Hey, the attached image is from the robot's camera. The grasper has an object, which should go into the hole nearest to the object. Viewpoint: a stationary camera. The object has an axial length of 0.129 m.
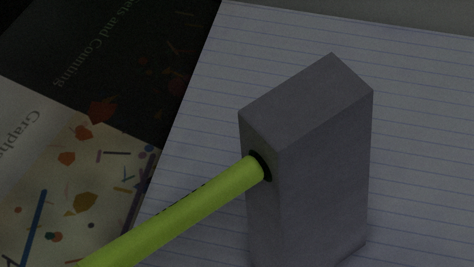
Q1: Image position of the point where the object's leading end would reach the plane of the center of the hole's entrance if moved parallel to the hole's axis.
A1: (263, 161)

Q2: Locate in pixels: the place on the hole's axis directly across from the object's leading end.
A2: (255, 169)

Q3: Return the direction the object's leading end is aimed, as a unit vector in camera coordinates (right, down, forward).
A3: [0.83, -0.53, 0.19]

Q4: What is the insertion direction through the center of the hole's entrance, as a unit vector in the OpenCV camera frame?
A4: [0.80, -0.51, 0.33]

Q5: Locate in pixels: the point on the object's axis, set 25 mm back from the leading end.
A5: (203, 201)

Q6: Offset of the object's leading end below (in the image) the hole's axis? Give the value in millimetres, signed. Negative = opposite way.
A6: -0.7

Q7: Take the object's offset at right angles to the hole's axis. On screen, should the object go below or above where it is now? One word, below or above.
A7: below

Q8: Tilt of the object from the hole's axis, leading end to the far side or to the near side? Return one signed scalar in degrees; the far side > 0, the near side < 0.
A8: -8

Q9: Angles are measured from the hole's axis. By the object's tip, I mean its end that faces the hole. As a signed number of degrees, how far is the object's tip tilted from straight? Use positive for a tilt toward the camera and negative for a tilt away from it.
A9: +8°

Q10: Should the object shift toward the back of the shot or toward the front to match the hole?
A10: Toward the back

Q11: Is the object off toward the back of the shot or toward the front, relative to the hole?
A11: Toward the front

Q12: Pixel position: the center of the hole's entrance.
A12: (260, 166)

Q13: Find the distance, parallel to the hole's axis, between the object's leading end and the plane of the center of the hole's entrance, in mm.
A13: 2.4 mm

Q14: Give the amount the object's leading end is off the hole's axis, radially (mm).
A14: 5.7 mm
